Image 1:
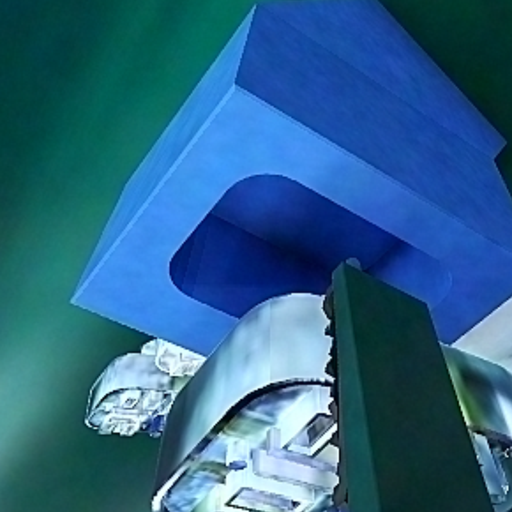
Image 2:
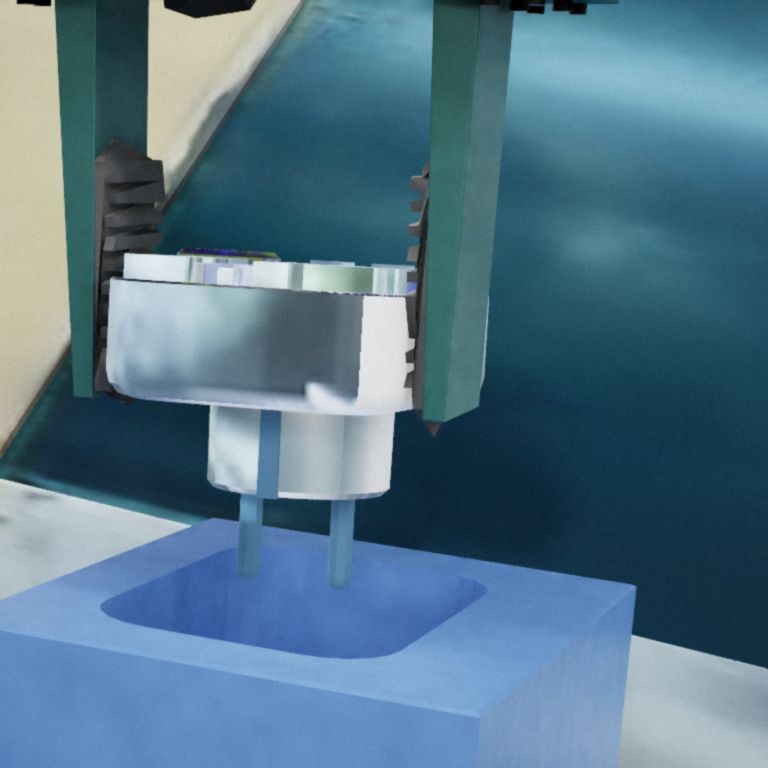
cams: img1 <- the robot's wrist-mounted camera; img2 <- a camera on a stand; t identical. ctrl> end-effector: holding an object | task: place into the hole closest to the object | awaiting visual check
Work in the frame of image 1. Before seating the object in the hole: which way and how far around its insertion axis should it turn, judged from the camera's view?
clockwise 1.8°

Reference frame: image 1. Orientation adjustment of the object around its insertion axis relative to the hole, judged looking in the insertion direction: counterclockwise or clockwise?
clockwise

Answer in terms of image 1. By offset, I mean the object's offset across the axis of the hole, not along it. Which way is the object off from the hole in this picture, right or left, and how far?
Right, 6.6 mm

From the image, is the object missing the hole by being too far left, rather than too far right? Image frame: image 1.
No

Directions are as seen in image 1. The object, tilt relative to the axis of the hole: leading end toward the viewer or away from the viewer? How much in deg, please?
0.5° away

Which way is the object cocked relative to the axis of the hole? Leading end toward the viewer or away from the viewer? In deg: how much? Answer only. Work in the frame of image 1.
0.5° away
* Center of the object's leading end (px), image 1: (334, 279)
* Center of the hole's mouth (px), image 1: (313, 279)
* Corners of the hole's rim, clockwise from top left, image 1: (254, 157), (469, 277), (358, 371), (152, 280)
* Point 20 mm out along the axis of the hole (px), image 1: (312, 335)
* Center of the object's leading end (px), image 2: (292, 584)
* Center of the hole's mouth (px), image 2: (303, 597)
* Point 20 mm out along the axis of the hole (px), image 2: (312, 496)
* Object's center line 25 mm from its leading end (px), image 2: (299, 458)
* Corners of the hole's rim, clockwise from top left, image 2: (73, 613), (246, 540), (504, 582), (375, 667)
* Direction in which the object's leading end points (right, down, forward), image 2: [-0.06, 1.00, 0.06]
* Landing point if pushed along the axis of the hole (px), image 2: (292, 588)
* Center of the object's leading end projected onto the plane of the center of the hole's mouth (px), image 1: (334, 277)

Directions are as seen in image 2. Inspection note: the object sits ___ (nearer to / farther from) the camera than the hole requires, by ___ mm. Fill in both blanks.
Farther from, 6.2 mm

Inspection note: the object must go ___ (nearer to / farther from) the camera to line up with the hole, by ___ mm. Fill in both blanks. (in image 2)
Nearer to, 6.2 mm
